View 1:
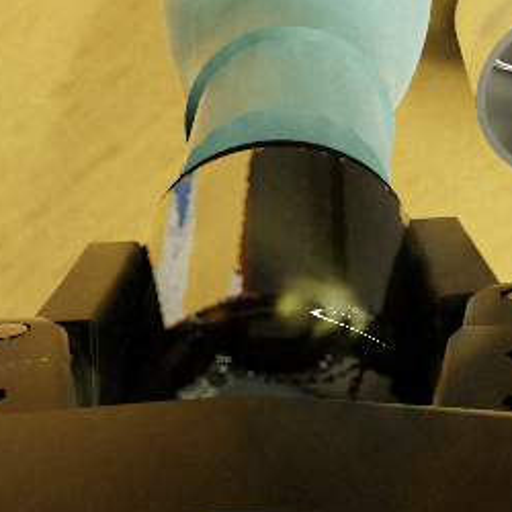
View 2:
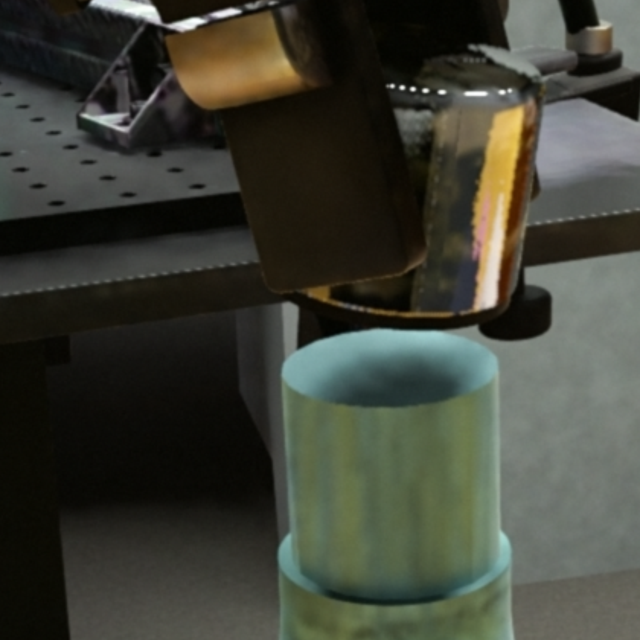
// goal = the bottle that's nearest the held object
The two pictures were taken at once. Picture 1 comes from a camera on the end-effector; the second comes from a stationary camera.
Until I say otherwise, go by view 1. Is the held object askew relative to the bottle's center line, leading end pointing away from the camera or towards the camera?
towards
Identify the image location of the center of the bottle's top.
[284, 209]
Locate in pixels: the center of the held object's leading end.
[280, 250]
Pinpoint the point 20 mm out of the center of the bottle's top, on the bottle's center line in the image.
[280, 280]
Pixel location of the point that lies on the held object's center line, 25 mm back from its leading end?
[278, 376]
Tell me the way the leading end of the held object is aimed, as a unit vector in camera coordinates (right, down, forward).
[-0.01, -0.57, 0.82]
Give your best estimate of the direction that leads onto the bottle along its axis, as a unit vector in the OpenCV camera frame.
[0.00, -0.45, 0.89]
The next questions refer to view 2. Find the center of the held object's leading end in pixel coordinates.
[386, 283]
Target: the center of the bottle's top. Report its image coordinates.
[390, 364]
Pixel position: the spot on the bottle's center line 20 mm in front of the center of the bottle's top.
[387, 234]
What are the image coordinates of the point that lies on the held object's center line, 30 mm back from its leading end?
[408, 82]
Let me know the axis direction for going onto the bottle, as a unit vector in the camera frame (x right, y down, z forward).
[0.00, 0.92, 0.38]
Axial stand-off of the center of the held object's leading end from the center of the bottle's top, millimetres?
12.6 mm
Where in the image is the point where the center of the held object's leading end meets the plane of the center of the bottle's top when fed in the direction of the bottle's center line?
[388, 364]
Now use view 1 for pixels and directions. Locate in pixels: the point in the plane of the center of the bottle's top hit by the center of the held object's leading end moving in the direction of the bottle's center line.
[283, 208]
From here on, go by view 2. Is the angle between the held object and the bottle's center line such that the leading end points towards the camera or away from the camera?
away
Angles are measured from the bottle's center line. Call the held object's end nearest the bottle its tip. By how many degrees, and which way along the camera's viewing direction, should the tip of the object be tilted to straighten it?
3° toward the camera
